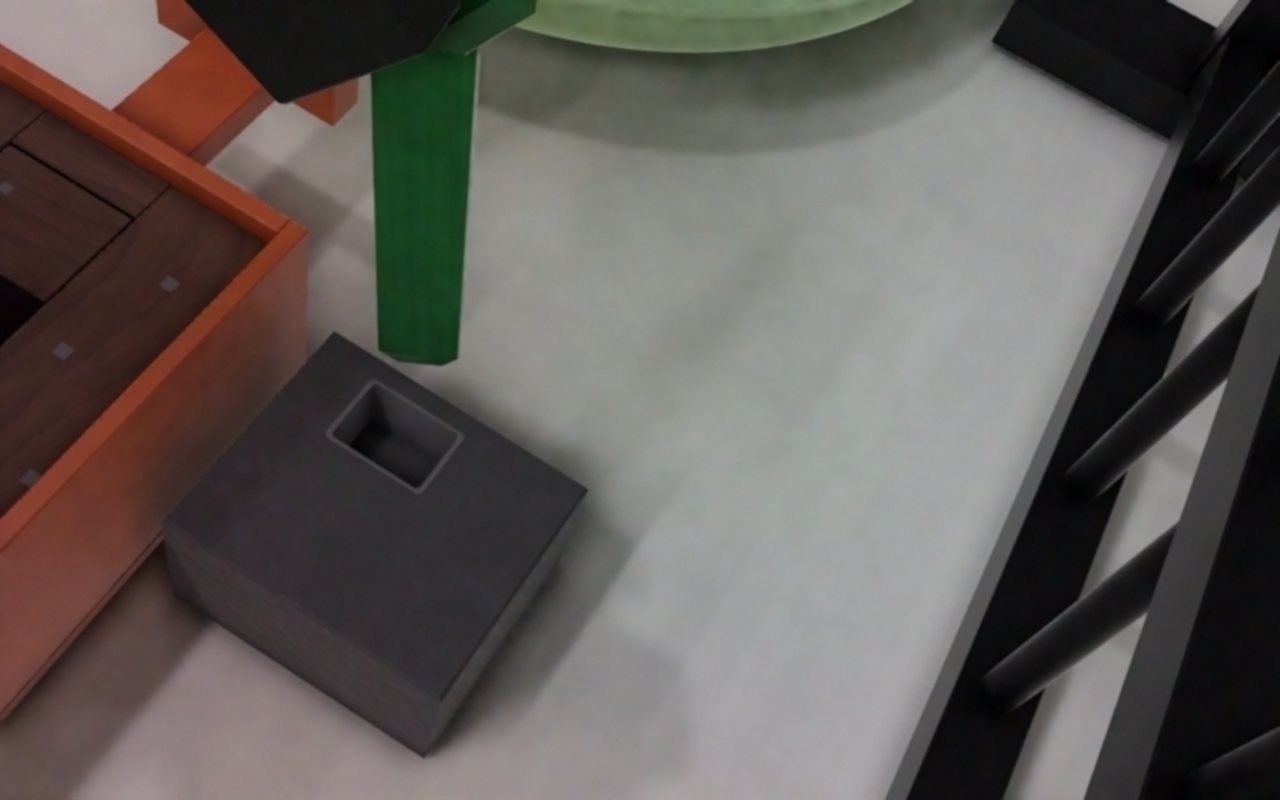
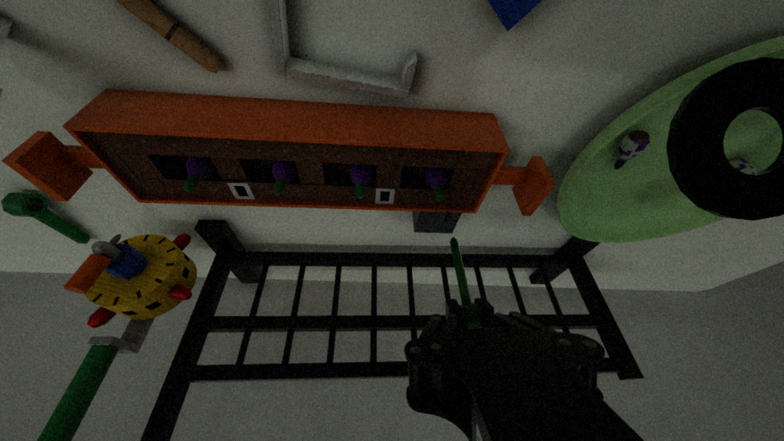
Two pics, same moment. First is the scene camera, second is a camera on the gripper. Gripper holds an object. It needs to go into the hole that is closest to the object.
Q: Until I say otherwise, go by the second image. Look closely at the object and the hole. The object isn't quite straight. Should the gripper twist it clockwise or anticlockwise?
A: clockwise
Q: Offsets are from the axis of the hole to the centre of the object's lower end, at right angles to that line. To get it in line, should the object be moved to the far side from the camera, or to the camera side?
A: To the camera side, 2 mm.
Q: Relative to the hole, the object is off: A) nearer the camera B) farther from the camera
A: B
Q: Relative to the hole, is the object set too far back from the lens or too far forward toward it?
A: Too far back from the lens, 2 mm.
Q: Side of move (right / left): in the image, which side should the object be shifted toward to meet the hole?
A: Right
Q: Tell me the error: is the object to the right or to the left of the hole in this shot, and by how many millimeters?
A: To the left, 1 millimeter
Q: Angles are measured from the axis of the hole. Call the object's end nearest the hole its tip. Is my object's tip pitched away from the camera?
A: Yes.
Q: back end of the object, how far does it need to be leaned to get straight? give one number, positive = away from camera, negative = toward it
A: +4°
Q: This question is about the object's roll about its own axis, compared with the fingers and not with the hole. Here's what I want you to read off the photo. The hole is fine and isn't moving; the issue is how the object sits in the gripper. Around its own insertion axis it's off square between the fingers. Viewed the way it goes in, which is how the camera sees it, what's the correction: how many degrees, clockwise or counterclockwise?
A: 20 degrees clockwise
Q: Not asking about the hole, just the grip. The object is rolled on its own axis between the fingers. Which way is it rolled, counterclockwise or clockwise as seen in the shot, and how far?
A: Counterclockwise, 20°
